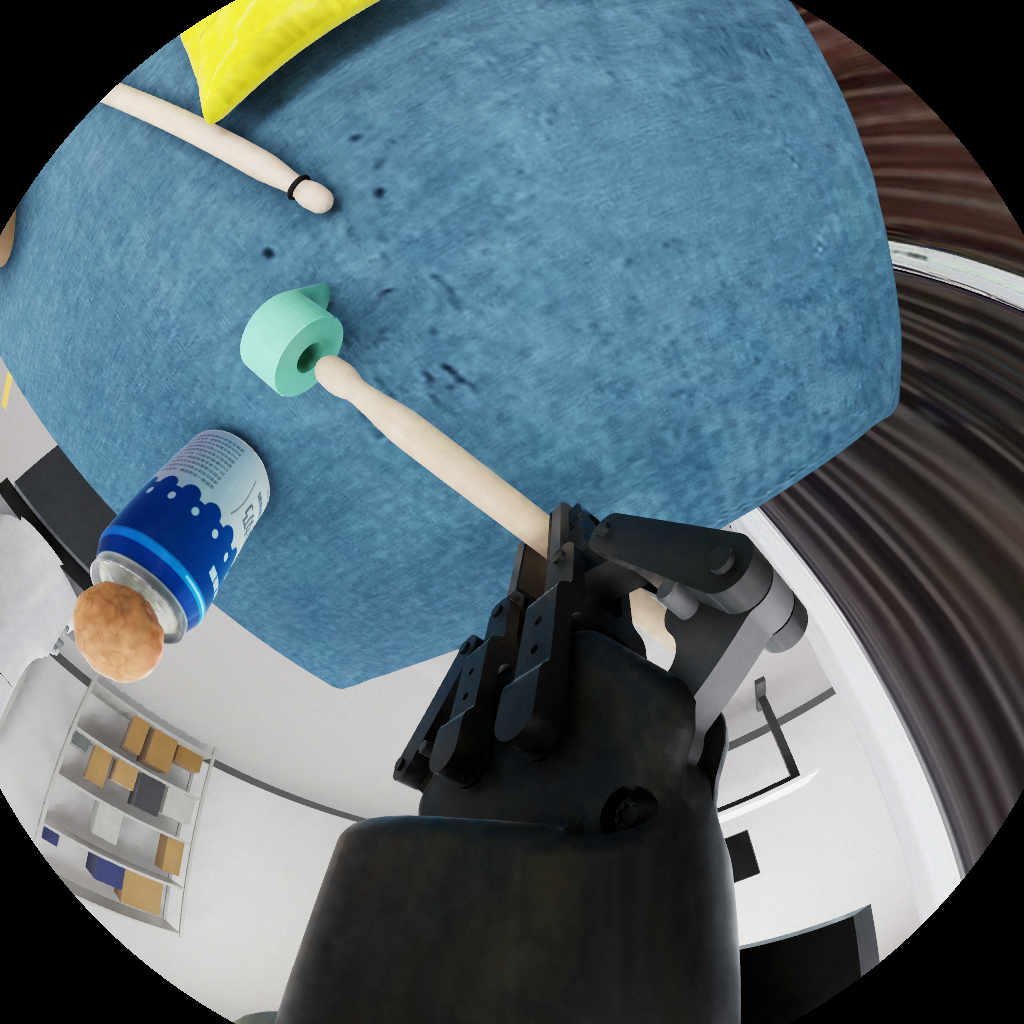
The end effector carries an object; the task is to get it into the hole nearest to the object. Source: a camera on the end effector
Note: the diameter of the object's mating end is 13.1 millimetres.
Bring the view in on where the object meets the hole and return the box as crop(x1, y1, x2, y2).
crop(270, 290, 450, 470)
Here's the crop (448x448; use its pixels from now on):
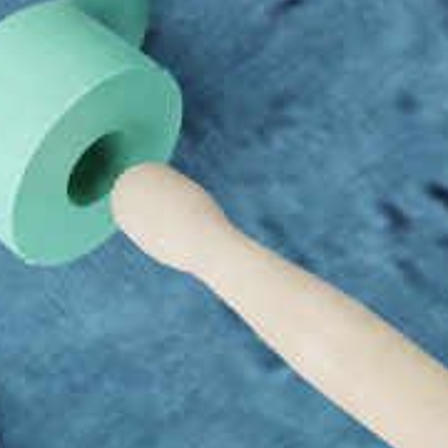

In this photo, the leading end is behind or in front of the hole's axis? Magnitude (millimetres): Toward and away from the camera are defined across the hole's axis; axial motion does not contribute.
behind, 1.5 mm

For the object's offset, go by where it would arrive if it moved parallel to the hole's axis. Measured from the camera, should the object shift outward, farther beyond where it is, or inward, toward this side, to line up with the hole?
Inward

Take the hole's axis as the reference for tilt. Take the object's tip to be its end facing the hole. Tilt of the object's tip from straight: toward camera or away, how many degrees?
Toward, 8°
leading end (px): x=121, y=180
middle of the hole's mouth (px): x=100, y=169
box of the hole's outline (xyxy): [66, 130, 132, 206]
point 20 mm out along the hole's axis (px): x=185, y=234
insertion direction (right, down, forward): [-0.79, -0.61, -0.06]
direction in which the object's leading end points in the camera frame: [-0.78, -0.60, -0.20]
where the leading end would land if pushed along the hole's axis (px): x=106, y=168
